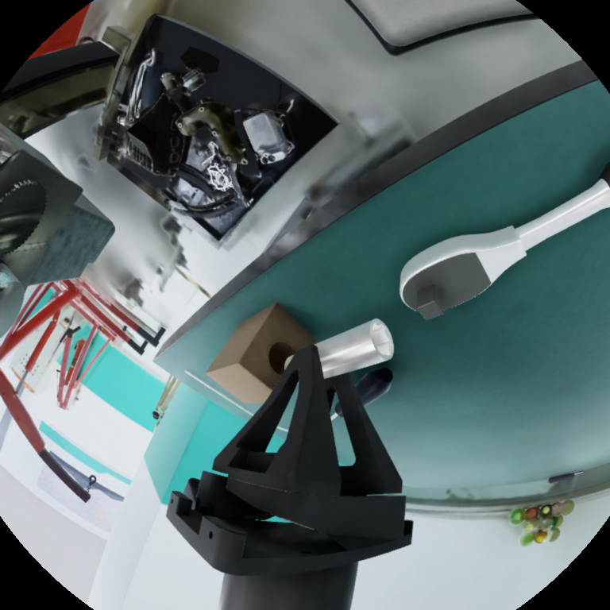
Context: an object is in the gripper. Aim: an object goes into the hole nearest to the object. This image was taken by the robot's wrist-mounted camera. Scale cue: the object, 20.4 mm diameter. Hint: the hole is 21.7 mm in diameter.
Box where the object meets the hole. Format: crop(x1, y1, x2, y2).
crop(240, 280, 410, 450)
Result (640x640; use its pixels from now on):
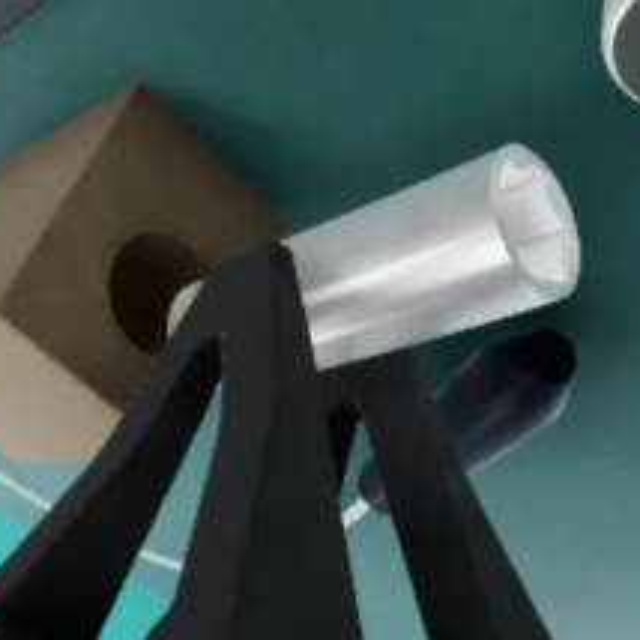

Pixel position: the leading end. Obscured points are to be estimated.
[207, 336]

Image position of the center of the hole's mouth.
[163, 294]

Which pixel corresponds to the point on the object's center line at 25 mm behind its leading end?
[315, 300]

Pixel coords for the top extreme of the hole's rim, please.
[147, 232]

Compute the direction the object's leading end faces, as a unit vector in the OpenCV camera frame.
[-0.66, 0.38, 0.64]

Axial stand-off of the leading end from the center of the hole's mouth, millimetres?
4.1 mm

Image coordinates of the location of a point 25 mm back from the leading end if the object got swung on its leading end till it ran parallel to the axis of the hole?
[313, 311]

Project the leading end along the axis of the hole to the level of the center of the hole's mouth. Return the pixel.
[192, 339]

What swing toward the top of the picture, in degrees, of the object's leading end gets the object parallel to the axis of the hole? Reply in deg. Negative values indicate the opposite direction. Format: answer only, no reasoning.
3

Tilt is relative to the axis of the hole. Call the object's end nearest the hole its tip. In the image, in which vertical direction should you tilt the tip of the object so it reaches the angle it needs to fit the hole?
Up

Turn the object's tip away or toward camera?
away

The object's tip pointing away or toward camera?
toward

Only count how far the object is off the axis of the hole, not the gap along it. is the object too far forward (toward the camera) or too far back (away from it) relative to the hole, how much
too far back, 3.7 mm
